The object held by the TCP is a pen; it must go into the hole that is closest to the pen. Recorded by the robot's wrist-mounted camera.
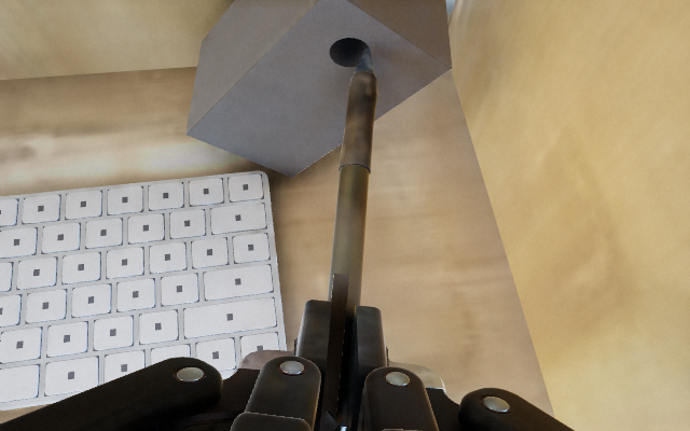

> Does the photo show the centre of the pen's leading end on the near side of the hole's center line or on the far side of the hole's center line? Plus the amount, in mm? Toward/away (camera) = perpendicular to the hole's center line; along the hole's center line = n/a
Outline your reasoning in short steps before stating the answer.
Leading end at (367, 50), hole at (349, 53)
Gap along the axis ≈ 2.0 mm
Pushed straight in, it lands at (367, 46)
Its miss has a component of 6.9 px to the near side
Scale that way ≈ 1.98 px/mm
Offset = 6.9 / 1.98 = 3.5 mm
So: near side, 3.5 mm
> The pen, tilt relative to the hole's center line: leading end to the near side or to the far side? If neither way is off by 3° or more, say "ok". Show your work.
If it were straight, the pen would be seen about 47° from end-on
It's seen about 49° from end-on
Its rear end leans 49 - 47 = 2° to the far side, so its leading end points to the near side
So: ok
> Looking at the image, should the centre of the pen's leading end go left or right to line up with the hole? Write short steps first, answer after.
Leading end at (367, 50), hole at (349, 53)
Gap along the axis ≈ 2.0 mm
Pushed straight in, it lands at (367, 46)
Its miss has a component of 17.0 px right
Scale that way ≈ 2.75 px/mm
Offset = 17.0 / 2.75 = 6.2 mm
So: left
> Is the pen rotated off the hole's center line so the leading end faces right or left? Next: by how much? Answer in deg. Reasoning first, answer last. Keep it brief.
Leading end at (367, 50)
50 mm back along its center line: (355, 172)
If it were straight, that would be at (367, 169)
The difference has a component of 11.6 px left
At about 3.13 px/mm, that's 11.6 / 3.13 = 3.7 mm
Its rear end leans asin(3.7 / 50) = 4° that way, so its leading end points right
So: right, 4°
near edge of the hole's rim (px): (349, 37)
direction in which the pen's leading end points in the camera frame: [0.09, -0.91, 0.41]
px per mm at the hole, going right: 2.7
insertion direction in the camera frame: [0.01, -0.89, 0.45]
